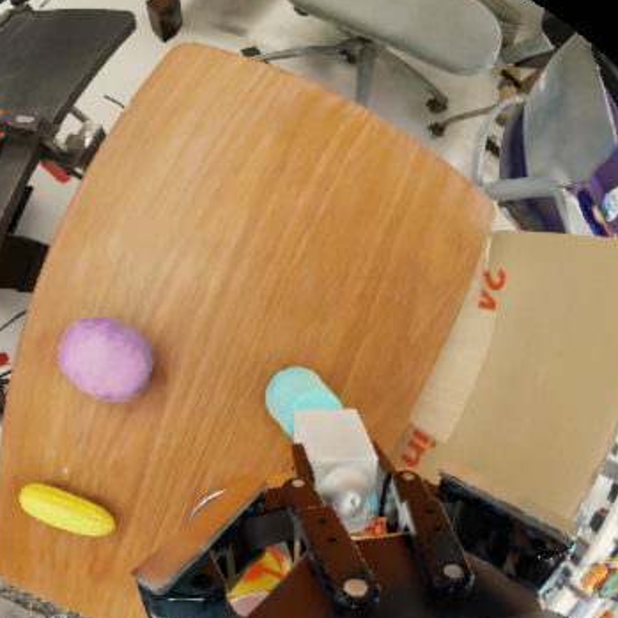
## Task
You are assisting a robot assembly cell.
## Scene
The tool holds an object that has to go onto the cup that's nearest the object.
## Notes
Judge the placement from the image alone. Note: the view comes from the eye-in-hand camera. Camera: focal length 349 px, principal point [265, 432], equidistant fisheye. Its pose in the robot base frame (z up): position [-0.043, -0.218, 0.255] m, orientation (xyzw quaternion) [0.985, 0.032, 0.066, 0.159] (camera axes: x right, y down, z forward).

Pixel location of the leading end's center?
[324, 438]

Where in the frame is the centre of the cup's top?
[316, 420]

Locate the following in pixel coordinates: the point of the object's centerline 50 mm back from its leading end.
[341, 481]

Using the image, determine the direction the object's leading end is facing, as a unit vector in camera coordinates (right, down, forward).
[0.01, -0.37, 0.93]

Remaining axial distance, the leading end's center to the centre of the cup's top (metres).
Unclear from this far: probably 0.017 to 0.040 m. A closer look would help.

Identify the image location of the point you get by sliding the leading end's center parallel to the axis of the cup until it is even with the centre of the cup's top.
[315, 426]

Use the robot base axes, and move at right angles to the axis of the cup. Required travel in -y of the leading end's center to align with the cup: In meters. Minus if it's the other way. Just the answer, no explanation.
-0.004

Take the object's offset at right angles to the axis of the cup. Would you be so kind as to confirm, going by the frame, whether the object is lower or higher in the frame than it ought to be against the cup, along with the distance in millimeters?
Lower, 4 mm

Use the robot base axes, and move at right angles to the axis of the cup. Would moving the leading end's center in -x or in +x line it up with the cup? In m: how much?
0.000 m

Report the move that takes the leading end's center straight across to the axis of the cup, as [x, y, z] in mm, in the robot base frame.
[0.5, 3.8, 0.0]

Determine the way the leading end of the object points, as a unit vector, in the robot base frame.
[0.12, 0.06, -0.99]

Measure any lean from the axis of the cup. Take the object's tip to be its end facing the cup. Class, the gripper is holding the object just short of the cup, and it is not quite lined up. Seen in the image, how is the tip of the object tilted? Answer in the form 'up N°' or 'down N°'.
up 2.8°

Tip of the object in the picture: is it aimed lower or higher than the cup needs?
higher

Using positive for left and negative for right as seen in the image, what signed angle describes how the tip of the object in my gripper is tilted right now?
-7.2°
